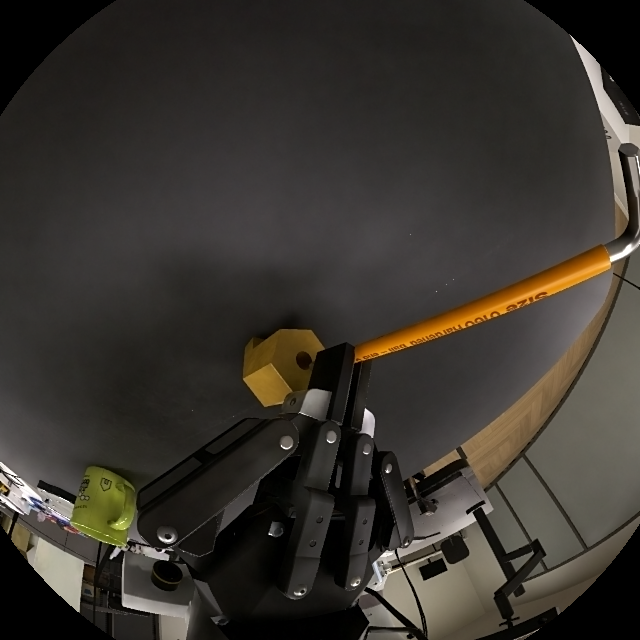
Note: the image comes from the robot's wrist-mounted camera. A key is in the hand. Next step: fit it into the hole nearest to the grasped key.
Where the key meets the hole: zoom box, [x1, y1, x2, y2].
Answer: [260, 320, 360, 420]
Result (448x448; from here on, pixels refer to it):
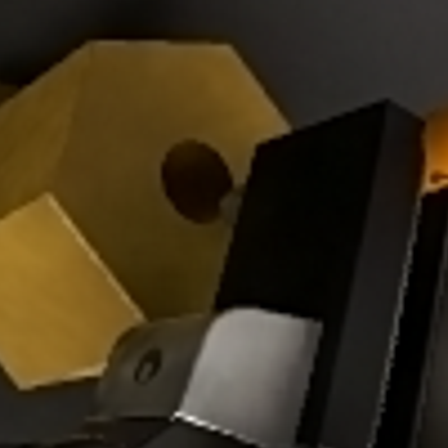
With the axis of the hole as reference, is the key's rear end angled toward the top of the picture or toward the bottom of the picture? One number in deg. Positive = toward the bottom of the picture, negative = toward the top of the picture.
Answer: +4.4
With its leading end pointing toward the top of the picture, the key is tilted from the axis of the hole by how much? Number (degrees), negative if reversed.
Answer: +4.4
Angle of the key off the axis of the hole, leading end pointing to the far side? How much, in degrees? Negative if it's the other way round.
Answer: +3.5
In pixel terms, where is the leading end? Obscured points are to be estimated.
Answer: (236, 213)
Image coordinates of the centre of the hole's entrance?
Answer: (198, 182)
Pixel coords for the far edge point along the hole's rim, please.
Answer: (228, 168)
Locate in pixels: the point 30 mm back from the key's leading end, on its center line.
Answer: (407, 159)
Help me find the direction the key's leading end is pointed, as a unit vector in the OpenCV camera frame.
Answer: [-0.62, 0.32, 0.72]
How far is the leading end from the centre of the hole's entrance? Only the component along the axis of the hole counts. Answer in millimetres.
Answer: 2.0 mm
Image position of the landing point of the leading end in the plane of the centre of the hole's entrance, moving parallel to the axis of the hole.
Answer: (226, 217)
